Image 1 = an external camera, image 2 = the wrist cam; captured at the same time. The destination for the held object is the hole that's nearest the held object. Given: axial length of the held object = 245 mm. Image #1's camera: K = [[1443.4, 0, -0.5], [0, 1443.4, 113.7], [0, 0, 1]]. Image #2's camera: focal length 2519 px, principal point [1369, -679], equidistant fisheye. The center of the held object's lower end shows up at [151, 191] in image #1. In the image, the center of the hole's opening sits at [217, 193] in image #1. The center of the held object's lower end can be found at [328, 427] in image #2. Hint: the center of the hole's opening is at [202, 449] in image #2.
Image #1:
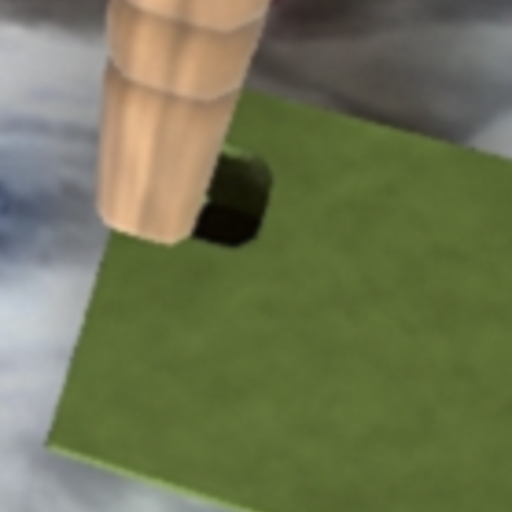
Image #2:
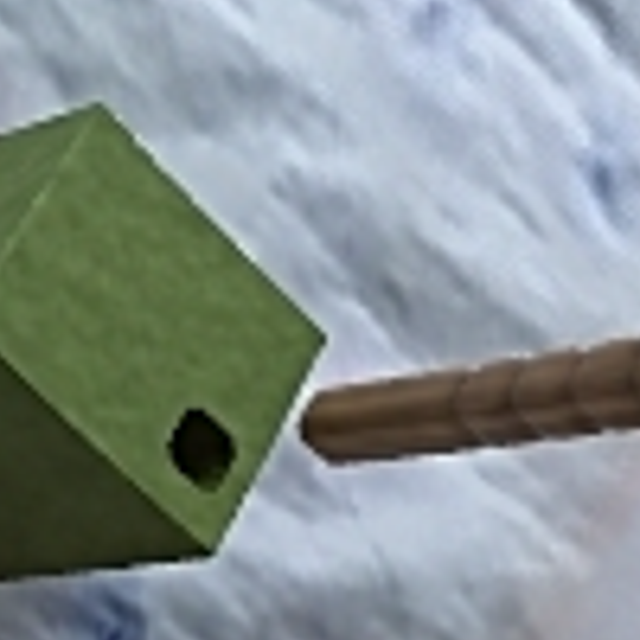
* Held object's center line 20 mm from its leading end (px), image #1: [172, 92]
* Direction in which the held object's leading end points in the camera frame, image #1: [0.04, 0.33, 0.94]
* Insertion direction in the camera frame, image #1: [0.16, 0.23, 0.96]
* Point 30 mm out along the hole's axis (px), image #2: [386, 416]
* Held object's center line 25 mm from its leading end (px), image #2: [465, 408]
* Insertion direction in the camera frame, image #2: [-0.87, 0.38, 0.32]
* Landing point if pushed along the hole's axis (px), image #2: [237, 443]
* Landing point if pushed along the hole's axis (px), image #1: [163, 225]

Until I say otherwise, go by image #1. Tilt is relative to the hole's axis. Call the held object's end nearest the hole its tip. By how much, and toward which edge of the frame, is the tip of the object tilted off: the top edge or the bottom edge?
6° toward the bottom edge

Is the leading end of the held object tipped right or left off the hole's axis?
Left

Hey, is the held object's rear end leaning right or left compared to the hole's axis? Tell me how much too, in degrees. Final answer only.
7 deg right

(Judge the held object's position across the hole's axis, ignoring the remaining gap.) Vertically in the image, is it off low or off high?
Low

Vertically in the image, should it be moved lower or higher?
Higher

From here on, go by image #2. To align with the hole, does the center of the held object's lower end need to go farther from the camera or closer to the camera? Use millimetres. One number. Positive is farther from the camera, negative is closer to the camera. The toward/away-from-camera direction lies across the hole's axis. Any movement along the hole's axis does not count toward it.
-5

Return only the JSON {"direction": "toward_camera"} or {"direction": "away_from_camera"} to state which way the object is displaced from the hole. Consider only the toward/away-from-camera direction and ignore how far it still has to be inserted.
{"direction": "away_from_camera"}
